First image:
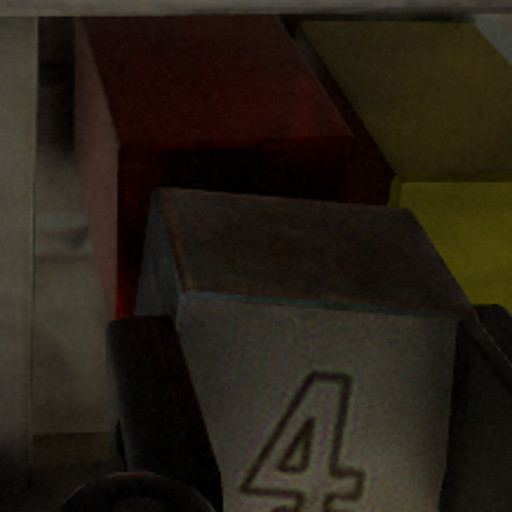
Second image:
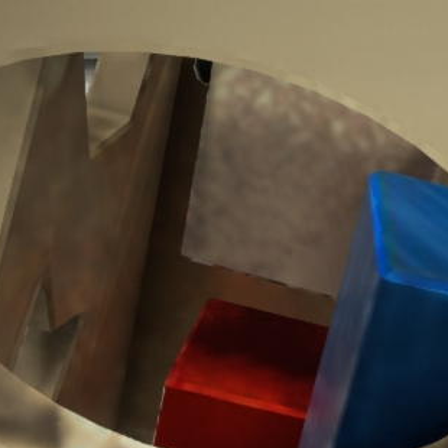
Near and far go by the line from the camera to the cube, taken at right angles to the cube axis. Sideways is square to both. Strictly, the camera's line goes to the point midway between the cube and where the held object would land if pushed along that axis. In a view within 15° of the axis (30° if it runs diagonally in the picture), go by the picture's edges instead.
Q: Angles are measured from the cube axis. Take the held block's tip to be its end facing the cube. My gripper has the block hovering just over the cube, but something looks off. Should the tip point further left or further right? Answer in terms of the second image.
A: Further left.
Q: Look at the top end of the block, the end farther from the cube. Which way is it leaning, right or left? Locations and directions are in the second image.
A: Left
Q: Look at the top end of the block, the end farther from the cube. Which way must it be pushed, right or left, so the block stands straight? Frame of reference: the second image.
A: Right
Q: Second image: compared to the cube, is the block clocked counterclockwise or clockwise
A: clockwise
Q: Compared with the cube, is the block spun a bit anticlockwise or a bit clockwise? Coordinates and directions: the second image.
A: clockwise
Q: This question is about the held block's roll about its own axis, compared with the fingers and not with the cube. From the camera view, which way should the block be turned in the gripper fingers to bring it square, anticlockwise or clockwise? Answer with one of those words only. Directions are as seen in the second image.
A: anticlockwise
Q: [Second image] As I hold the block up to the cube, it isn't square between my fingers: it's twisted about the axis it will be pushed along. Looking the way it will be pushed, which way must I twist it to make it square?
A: Counterclockwise
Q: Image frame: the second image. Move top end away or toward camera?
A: toward
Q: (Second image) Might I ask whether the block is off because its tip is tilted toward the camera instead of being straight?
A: Yes
